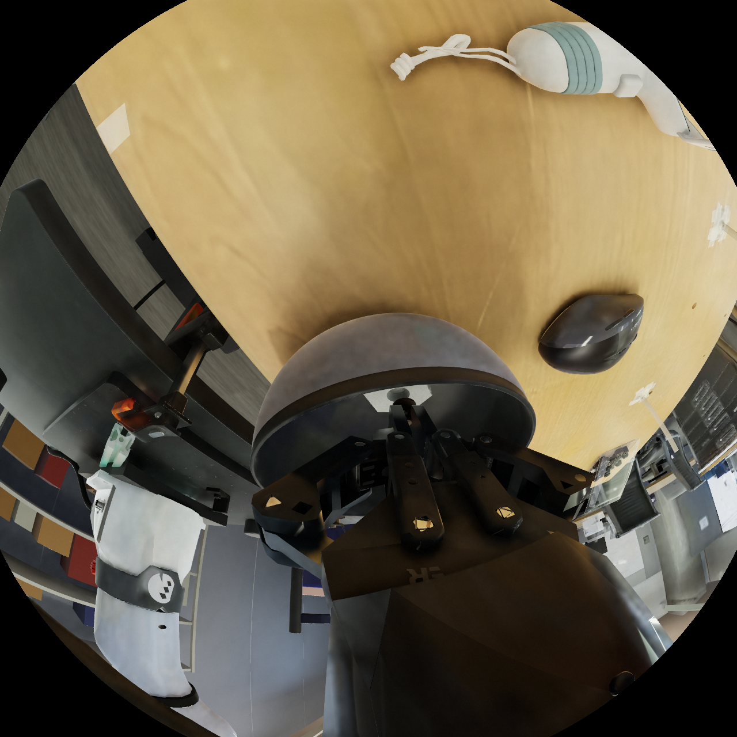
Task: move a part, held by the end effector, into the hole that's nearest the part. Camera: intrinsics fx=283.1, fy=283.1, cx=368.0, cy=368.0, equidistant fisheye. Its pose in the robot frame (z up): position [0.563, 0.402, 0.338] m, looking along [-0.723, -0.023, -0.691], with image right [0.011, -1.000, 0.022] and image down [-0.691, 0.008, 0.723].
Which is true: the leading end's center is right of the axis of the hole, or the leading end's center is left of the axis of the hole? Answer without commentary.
Right
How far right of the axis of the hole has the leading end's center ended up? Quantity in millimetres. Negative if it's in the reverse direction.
3
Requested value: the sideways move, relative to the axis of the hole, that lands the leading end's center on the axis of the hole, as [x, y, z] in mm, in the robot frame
[-8.9, 1.4, 0.0]
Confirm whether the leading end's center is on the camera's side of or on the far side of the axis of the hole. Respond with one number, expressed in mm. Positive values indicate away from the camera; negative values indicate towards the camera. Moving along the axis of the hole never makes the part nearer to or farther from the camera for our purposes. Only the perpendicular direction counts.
-9
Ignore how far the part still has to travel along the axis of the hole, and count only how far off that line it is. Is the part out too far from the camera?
No
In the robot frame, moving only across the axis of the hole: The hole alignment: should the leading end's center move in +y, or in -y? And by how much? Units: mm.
+y, 1 mm
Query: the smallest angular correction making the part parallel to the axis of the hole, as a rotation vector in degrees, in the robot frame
[0, -4, 0]
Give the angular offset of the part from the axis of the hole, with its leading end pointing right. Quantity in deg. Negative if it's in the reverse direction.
-0.8
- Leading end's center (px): (403, 405)
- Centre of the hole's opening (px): (398, 395)
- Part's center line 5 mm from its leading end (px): (404, 411)
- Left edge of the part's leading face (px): (391, 406)
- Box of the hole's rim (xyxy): [386, 387, 409, 401]
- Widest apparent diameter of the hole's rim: 23 px
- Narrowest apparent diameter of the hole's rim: 14 px
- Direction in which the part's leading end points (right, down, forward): [-0.02, -0.67, 0.74]
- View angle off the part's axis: 50.5°
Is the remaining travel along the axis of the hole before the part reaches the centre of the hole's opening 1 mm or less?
No
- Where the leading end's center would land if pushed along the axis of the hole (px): (401, 386)
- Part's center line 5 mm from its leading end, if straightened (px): (404, 411)
